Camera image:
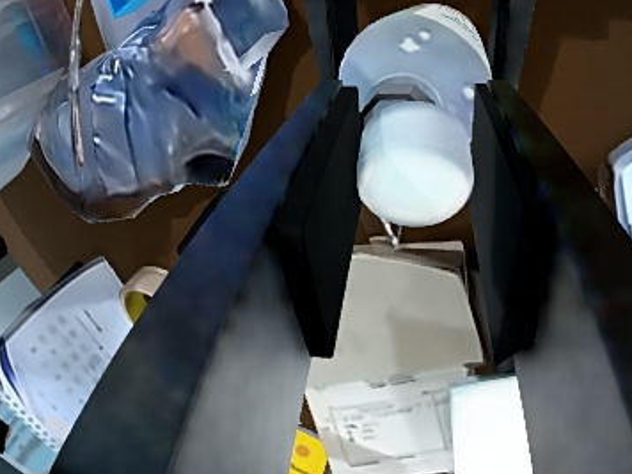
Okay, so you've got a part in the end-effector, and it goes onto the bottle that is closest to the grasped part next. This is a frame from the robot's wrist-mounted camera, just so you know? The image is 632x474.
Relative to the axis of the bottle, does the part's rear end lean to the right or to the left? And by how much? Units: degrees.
right, 11°

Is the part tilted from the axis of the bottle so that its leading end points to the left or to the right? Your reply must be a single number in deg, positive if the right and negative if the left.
-11

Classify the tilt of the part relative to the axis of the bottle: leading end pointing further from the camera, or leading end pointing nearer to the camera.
nearer

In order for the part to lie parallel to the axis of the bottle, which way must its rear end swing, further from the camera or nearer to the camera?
nearer

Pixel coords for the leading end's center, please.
[415, 146]

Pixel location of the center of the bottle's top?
[394, 130]

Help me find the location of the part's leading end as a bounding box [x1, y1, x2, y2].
[361, 101, 469, 184]

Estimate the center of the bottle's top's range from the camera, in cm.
8.5 cm

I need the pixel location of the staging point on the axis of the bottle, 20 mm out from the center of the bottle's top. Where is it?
[375, 173]

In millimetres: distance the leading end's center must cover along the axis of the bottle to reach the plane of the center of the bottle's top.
4.0 mm

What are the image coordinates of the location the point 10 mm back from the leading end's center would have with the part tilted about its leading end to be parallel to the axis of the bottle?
[408, 168]

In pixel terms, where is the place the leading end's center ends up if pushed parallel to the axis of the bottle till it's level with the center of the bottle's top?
[417, 139]
